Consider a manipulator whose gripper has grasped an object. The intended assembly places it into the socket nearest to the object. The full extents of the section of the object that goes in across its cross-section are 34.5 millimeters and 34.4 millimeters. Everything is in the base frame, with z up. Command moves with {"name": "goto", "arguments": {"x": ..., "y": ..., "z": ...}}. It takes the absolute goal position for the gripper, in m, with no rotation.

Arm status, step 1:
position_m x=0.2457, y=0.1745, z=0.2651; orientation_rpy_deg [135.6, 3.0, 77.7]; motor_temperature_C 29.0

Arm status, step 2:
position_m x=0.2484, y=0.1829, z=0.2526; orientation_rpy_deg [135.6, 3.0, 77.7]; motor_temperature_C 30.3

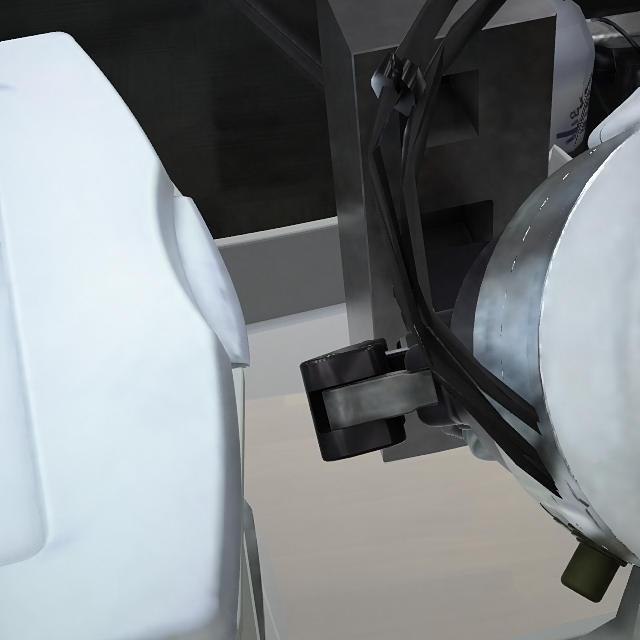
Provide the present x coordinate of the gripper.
0.2484 m
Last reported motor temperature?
30.3 C
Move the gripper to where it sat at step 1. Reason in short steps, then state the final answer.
Now at x=0.2484, y=0.1829, z=0.2526
Move by x=-0.0027, y=-0.0084, z=0.0125
x: 0.2484 - 0.0027 = 0.2457
y: 0.1829 - 0.0084 = 0.1745
z: 0.2526 + 0.0125 = 0.2651
Answer: {"name": "goto", "arguments": {"x": 0.2457, "y": 0.1745, "z": 0.2651}}
